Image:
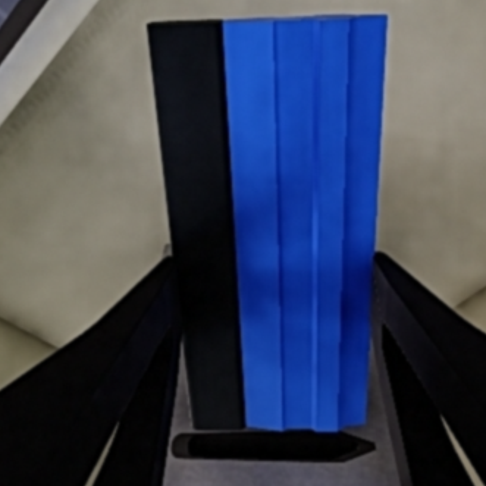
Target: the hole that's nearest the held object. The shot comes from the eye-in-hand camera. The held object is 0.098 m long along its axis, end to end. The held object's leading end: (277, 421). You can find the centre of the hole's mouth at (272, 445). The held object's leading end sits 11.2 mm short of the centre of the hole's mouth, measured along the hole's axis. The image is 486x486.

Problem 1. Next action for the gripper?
Tilt the held object's back end 7 deg towards the camera, pivoting on its leading end. Move the held object 1.3 mm left and 0.7 mm away from the camera. Then push it straight in.
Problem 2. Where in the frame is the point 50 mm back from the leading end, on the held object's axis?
(272, 249)
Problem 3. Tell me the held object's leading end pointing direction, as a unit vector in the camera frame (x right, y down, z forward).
[0.04, 0.94, 0.35]
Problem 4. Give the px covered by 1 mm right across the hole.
3.9
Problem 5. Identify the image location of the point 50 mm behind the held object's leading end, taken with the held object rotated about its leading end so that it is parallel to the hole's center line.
(274, 268)
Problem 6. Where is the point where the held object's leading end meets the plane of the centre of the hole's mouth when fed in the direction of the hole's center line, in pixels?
(277, 448)
